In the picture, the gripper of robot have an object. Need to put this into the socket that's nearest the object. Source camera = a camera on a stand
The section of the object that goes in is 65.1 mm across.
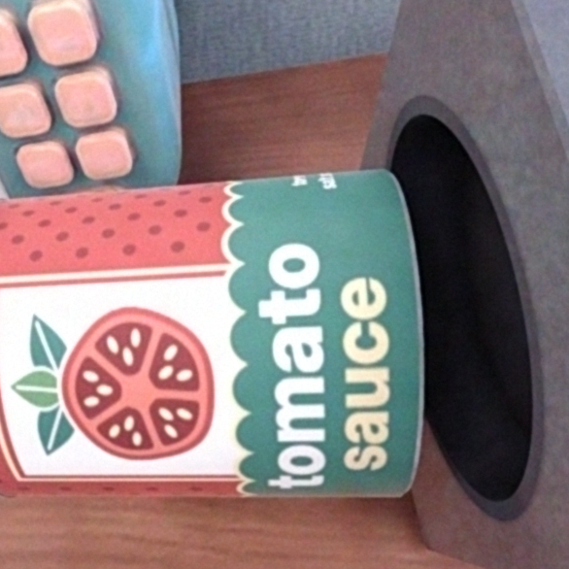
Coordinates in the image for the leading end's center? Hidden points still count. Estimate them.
[389, 332]

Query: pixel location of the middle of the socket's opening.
[442, 308]

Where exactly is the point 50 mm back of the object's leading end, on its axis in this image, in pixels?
[148, 341]

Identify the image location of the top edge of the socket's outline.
[404, 126]

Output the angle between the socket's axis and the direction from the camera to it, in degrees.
74.3°

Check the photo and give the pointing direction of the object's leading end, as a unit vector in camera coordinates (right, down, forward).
[0.98, -0.04, -0.18]

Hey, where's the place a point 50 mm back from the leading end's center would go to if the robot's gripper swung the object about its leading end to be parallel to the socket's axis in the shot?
[150, 375]

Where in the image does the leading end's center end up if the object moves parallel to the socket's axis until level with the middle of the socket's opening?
[424, 325]

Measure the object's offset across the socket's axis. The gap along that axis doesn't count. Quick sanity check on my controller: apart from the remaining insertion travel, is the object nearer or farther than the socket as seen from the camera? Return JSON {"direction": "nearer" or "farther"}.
{"direction": "farther"}

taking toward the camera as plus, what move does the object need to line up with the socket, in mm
+15 mm

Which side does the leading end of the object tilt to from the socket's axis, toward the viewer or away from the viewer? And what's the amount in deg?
Toward, 2.3°

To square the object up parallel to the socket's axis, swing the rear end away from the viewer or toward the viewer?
Toward

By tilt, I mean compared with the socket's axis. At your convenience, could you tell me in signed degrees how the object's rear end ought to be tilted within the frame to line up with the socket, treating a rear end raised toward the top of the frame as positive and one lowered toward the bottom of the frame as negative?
-8.5°

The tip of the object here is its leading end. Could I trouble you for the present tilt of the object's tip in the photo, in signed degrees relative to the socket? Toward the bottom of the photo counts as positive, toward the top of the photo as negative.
+8.5°

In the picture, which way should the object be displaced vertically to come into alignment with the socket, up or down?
Up

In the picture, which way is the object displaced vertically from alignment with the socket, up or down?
Down
